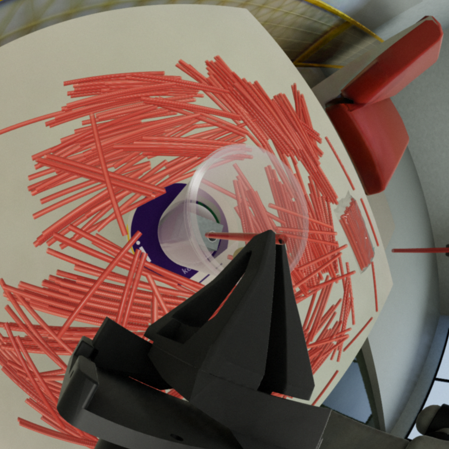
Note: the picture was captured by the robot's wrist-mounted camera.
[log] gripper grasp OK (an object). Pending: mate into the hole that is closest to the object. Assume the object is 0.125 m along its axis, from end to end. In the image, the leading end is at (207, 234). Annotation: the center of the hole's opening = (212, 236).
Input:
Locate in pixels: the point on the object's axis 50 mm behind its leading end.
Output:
(226, 236)

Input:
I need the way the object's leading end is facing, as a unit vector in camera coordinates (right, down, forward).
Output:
[-0.36, 0.01, 0.93]

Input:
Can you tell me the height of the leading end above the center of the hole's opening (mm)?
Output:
1.8 mm

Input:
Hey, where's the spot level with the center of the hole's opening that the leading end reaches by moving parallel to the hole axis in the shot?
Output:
(206, 235)

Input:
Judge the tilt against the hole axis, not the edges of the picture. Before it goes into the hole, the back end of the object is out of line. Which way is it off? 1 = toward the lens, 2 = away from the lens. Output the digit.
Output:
1

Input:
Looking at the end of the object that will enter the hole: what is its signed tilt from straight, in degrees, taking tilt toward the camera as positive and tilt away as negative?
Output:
-8°

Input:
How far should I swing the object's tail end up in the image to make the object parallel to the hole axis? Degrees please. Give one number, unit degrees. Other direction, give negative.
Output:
5

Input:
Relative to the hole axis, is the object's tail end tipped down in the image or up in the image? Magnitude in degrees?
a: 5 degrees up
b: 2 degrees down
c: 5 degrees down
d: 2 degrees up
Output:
c

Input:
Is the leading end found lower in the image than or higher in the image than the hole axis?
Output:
higher

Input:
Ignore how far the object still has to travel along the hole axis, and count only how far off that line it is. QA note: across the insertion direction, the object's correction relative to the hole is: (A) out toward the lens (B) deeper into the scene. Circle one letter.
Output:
B

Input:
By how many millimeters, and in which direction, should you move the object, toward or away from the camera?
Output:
5.8 mm away from the camera
